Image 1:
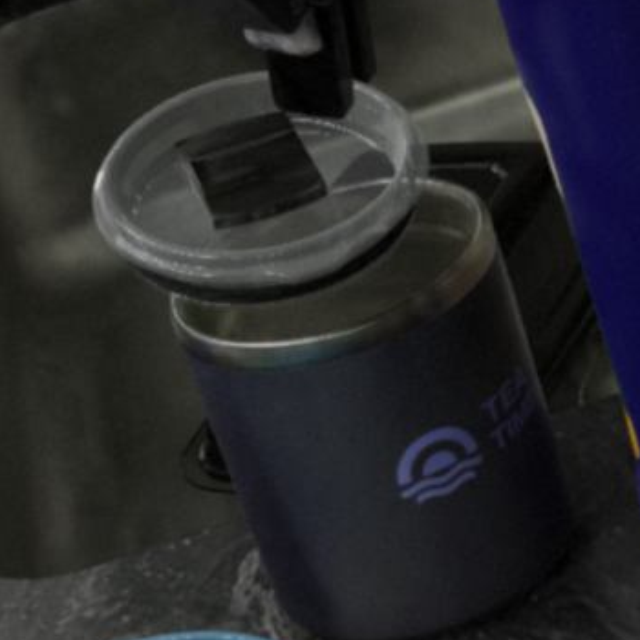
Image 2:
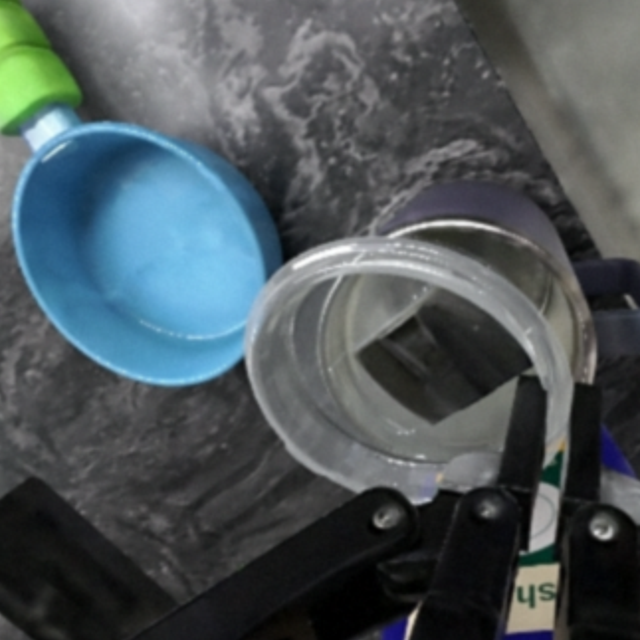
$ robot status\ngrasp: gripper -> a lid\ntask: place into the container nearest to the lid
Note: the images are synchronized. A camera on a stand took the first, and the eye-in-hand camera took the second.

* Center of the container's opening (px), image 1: (327, 257)
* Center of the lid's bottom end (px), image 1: (269, 218)
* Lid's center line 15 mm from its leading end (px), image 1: (260, 172)
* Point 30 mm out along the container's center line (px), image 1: (294, 159)
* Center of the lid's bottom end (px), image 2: (414, 362)
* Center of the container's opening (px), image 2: (452, 362)
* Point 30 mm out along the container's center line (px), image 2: (441, 408)
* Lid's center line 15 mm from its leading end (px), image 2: (401, 396)
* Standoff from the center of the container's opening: 17.5 mm
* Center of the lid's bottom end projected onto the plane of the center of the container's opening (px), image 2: (423, 339)
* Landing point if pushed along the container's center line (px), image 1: (288, 275)

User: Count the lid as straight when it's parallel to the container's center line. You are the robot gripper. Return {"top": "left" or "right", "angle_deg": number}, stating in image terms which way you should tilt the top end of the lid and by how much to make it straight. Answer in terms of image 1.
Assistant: {"top": "left", "angle_deg": 7}

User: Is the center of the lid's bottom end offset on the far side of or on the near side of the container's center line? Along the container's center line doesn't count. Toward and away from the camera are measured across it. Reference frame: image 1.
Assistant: Near side

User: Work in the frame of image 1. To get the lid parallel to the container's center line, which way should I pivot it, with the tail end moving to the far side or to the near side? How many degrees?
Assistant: Far side, 12 degrees

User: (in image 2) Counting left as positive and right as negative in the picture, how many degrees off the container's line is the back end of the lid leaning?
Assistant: 2°

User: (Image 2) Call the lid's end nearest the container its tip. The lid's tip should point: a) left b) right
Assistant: a
